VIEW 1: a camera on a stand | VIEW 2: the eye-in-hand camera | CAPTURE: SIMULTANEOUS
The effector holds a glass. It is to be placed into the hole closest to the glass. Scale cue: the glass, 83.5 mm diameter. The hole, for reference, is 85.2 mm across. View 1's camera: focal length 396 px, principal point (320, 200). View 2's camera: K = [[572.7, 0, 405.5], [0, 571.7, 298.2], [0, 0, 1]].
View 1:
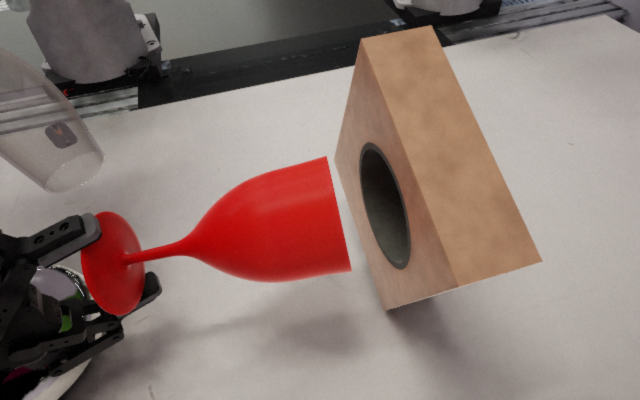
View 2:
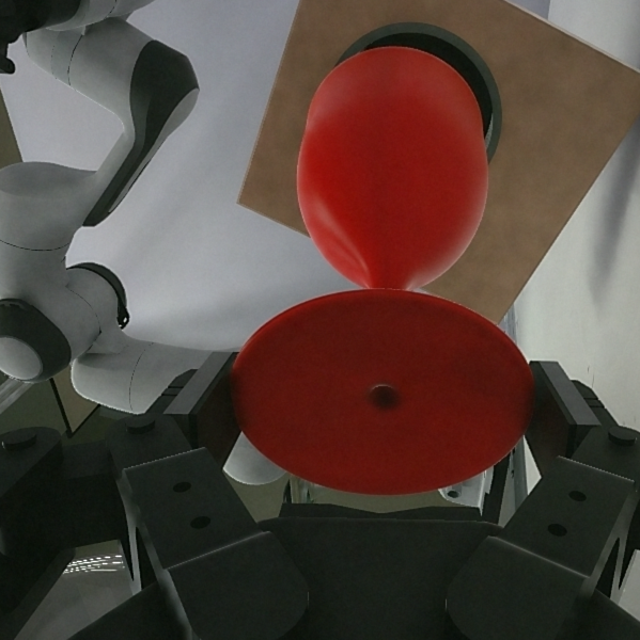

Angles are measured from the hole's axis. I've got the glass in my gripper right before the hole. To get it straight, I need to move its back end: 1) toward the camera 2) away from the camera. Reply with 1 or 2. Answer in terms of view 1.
1
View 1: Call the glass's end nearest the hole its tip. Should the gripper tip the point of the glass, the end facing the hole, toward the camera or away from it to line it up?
Away from it
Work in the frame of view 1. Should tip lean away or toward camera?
away
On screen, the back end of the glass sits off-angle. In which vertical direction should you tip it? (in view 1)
Down
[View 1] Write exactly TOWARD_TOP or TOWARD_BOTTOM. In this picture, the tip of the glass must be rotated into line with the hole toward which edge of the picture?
TOWARD_TOP
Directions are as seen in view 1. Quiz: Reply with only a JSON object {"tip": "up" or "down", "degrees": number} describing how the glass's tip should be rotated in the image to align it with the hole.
{"tip": "up", "degrees": 2}
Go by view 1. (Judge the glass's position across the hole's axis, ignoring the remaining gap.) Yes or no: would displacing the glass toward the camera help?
No
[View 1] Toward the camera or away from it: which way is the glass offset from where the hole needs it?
Toward
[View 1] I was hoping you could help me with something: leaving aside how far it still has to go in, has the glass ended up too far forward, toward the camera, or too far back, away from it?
forward
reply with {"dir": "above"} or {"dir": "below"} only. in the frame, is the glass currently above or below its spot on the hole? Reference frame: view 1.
{"dir": "above"}
